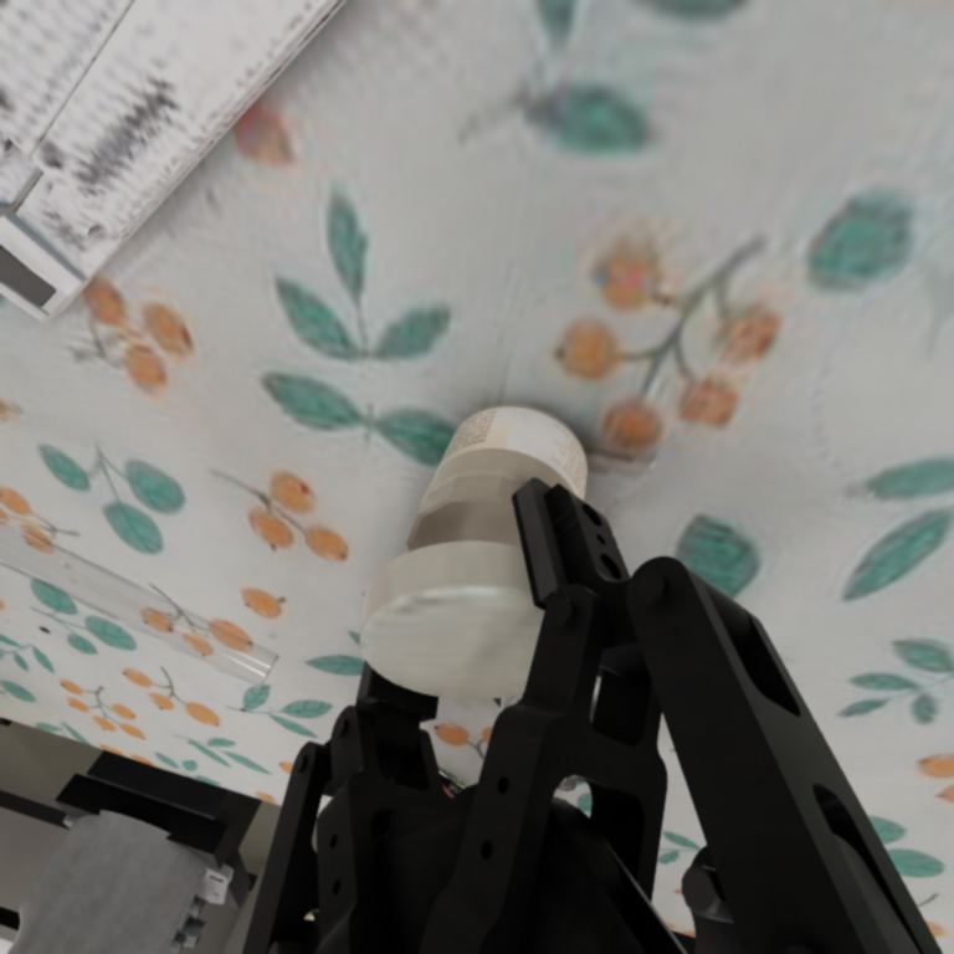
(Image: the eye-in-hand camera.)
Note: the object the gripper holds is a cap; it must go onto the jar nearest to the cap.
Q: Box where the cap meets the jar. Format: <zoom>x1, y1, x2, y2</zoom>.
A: <zoom>320, 410, 690, 780</zoom>
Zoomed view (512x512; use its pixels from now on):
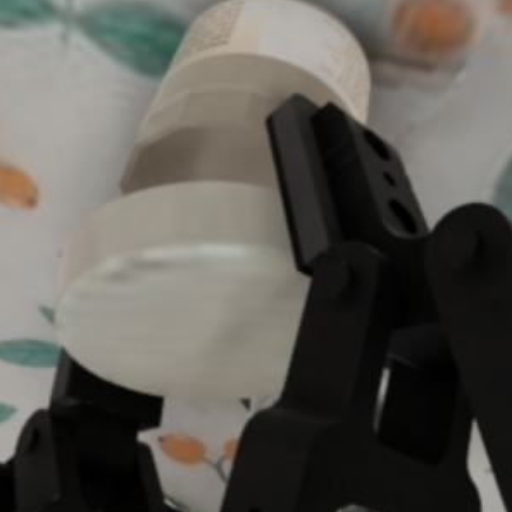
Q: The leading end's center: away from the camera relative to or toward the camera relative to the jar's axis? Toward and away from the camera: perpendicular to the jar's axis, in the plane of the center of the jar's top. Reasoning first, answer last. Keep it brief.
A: Leading end at [210, 272], jar at [232, 210]
Gap along the axis ≈ 18.2 mm
Pushed straight on, it lands at [231, 203]
Its miss has a component of 6.3 px toward the camera
Scale that way ≈ 3.3 px/mm
Offset = 6.3 / 3.3 = 1.9 mm
Answer: toward
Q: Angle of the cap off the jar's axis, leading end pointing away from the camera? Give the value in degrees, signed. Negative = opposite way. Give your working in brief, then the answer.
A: Leading end at [210, 272]
10 mm back along its center line: [210, 321]
If it were straight, that would be at [197, 316]
The difference has a component of 2.3 px away from the camera
At about 3.29 px/mm, that's 2.3 / 3.29 = 0.7 mm
Its rear end leans asin(0.7 / 10) = 4° that way, so its leading end points toward the camera
Answer: -4
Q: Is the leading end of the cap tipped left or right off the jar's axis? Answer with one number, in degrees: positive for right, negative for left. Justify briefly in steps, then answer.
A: Leading end at [210, 272]
10 mm back along its center line: [210, 321]
If it were straight, that would be at [197, 316]
The difference has a component of 13.7 px right
At about 5.66 px/mm, that's 13.7 / 5.66 = 2.4 mm
Its rear end leans asin(2.4 / 10) = 14° that way, so its leading end points left
Answer: -14
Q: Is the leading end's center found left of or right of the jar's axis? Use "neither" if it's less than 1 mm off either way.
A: neither
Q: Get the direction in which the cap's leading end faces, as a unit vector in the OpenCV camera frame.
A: [0.00, -0.70, 0.71]
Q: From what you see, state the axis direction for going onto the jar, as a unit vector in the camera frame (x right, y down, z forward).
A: [0.23, -0.60, 0.77]
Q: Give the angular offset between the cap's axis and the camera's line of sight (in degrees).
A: 58 degrees
